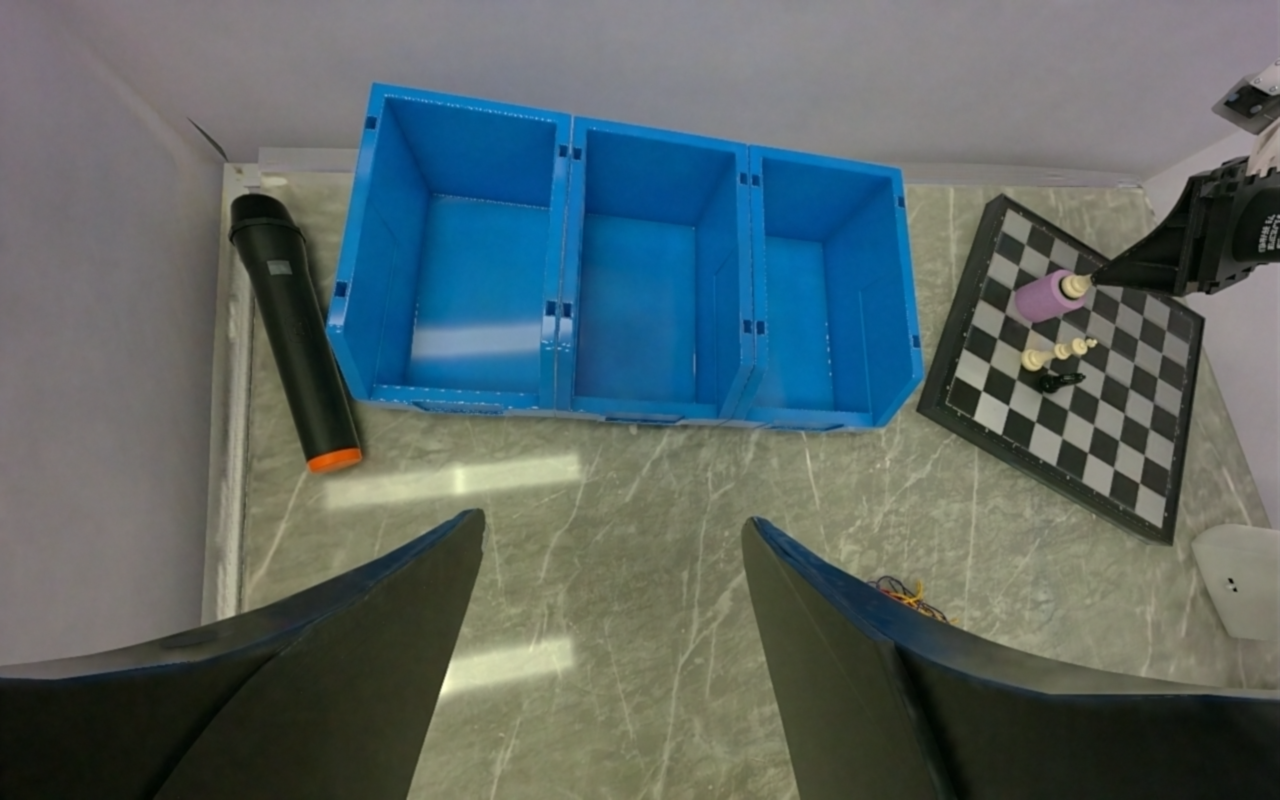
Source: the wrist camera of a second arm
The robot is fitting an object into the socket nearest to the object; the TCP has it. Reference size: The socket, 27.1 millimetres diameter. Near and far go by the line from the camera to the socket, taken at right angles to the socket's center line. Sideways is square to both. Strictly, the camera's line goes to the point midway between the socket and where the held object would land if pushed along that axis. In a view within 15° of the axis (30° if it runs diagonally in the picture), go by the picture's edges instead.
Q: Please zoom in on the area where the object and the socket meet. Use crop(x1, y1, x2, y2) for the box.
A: crop(1030, 230, 1130, 330)
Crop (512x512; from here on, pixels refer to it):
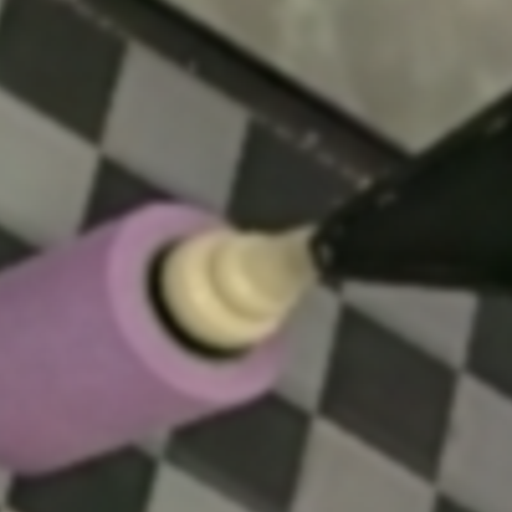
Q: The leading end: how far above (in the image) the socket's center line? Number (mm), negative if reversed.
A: 0.4
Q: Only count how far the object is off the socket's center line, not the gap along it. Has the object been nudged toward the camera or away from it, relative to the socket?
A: Away from it
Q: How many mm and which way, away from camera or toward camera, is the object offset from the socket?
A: 2.4 mm away from the camera.
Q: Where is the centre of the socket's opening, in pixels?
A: x=200, y=301
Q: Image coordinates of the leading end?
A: x=213, y=294
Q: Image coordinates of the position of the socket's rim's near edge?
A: x=157, y=318
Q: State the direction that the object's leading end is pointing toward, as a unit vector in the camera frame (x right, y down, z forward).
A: [-0.12, 0.20, 0.97]
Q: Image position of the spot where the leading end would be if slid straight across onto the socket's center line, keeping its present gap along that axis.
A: x=206, y=298
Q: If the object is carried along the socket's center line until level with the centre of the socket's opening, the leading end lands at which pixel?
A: x=207, y=296
